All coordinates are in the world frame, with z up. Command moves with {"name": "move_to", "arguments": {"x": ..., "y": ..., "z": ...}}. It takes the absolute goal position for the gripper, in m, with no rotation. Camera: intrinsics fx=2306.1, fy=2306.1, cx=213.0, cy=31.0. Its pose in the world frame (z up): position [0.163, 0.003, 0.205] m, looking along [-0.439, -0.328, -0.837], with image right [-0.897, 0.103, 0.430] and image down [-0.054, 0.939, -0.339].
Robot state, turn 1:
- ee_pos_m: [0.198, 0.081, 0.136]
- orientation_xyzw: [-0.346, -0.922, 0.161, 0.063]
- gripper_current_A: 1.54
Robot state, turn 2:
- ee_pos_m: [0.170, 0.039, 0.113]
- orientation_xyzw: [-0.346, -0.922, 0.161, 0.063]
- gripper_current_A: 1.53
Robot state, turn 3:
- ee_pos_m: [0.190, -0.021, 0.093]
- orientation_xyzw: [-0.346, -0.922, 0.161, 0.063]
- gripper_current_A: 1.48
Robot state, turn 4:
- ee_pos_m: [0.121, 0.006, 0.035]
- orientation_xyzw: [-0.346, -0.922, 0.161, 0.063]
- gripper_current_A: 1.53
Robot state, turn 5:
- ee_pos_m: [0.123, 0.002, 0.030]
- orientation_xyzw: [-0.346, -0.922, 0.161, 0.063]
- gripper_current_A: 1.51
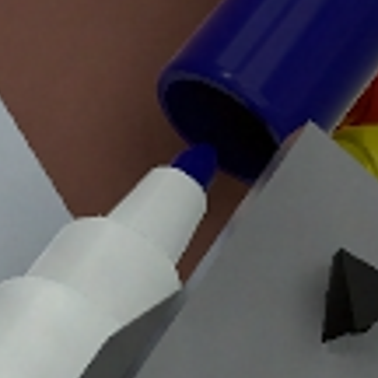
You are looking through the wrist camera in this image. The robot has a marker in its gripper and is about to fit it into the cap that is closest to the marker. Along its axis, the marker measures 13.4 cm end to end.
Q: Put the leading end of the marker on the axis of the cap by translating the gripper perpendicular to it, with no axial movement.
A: {"name": "move_to", "arguments": {"x": 0.123, "y": 0.002, "z": 0.030}}
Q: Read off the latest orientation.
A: [-0.346, -0.922, 0.161, 0.063]
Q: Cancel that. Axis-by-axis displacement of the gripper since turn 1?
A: [-0.075, -0.079, -0.106]
